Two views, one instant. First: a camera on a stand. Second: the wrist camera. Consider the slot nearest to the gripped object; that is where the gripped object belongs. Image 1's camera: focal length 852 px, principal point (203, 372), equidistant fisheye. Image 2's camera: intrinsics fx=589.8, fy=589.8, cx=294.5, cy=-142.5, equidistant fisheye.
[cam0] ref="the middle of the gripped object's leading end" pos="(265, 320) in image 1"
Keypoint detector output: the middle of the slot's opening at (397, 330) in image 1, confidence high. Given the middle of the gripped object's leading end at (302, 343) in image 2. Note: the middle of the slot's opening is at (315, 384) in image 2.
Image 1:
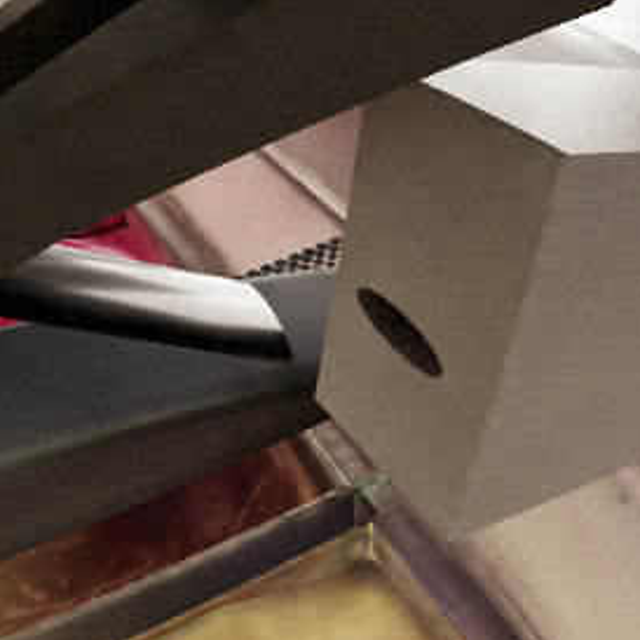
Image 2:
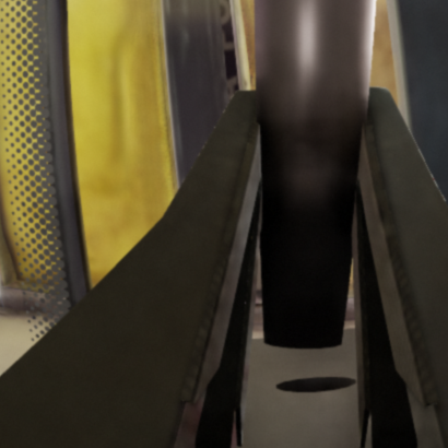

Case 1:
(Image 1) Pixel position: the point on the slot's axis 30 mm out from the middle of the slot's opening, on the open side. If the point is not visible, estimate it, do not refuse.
(181, 376)
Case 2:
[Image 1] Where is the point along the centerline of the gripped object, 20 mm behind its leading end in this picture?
(96, 289)
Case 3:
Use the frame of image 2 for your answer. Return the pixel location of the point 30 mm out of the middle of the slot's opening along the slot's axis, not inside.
(297, 296)
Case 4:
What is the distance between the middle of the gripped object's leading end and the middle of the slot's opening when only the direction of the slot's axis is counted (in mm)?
20.1 mm
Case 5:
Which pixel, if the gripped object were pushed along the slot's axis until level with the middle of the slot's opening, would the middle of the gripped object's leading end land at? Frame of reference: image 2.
(315, 399)
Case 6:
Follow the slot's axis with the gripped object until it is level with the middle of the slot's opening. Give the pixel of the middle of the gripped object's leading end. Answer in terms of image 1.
(407, 294)
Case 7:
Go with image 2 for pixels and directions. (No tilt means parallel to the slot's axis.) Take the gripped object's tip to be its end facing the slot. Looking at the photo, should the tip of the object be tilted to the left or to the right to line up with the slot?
To the right.
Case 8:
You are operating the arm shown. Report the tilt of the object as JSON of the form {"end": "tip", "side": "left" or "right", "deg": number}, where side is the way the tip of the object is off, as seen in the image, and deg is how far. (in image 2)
{"end": "tip", "side": "left", "deg": 7}
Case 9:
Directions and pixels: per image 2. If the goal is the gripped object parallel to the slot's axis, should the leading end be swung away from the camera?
no
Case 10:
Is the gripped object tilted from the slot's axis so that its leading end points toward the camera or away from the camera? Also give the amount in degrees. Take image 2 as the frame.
away, 18°
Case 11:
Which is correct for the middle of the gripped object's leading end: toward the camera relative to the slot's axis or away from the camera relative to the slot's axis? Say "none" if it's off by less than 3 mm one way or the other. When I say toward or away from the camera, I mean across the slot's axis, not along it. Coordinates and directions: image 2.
toward
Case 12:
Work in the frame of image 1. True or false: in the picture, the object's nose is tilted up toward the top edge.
False
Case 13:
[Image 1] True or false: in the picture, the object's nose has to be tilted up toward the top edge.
True
